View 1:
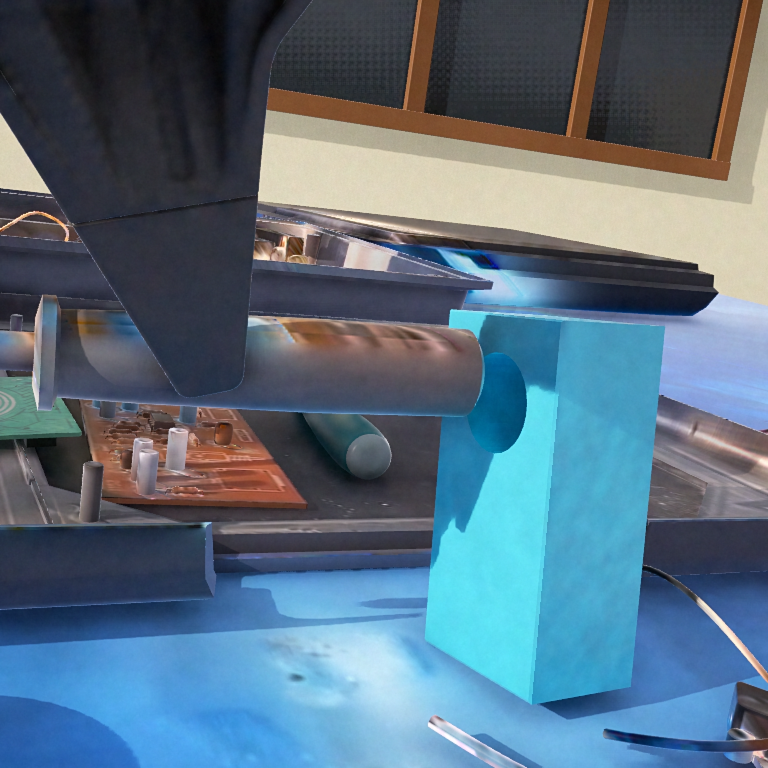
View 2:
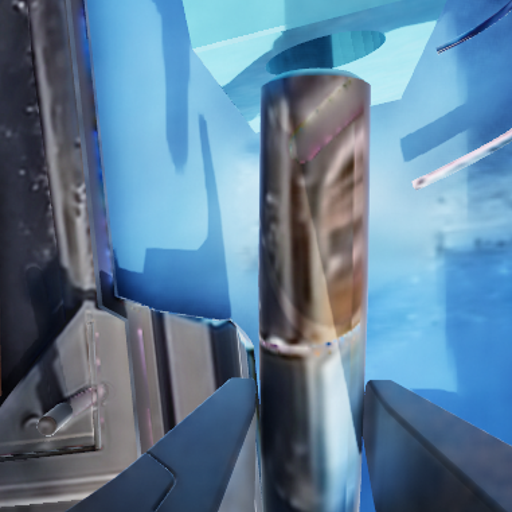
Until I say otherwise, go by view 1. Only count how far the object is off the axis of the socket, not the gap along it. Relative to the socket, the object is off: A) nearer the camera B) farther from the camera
B
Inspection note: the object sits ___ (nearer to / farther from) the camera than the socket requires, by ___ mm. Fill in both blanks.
Farther from, 2 mm
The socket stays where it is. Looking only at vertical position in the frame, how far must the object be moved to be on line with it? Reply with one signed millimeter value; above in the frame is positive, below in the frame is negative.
-6 mm
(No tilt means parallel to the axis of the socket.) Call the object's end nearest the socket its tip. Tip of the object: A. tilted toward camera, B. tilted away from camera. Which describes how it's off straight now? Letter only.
A
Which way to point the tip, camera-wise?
Away from the camera.
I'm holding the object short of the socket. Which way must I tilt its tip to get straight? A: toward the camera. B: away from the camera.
B
